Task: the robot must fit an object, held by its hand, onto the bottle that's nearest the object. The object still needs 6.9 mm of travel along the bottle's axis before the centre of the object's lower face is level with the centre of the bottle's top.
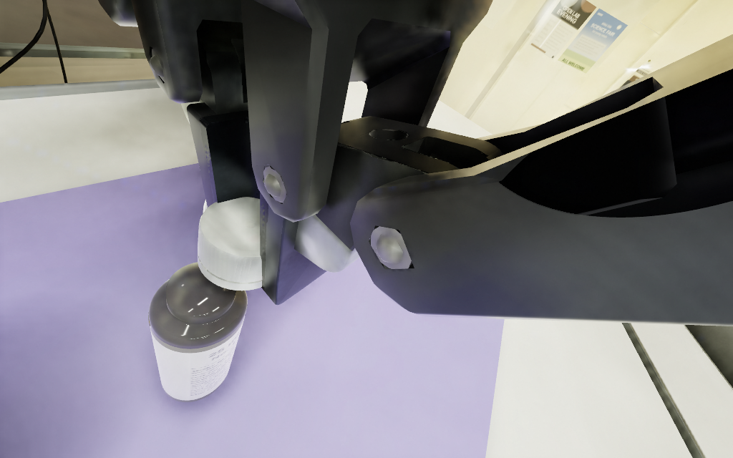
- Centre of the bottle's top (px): [203, 286]
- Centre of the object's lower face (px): [243, 257]
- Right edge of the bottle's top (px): [237, 287]
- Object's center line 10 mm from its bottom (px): [248, 232]
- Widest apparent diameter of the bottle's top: 72 px
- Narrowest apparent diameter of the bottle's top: 52 px
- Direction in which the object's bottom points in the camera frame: [-0.40, 0.69, 0.60]
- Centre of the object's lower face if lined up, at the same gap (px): [204, 271]
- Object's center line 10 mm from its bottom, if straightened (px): [249, 233]
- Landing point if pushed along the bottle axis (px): [240, 271]
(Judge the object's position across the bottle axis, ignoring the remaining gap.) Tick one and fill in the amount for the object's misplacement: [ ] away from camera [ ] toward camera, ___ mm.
Away from camera, 5 mm
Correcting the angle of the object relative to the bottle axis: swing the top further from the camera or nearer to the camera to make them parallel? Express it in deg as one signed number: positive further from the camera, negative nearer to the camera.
-1.7
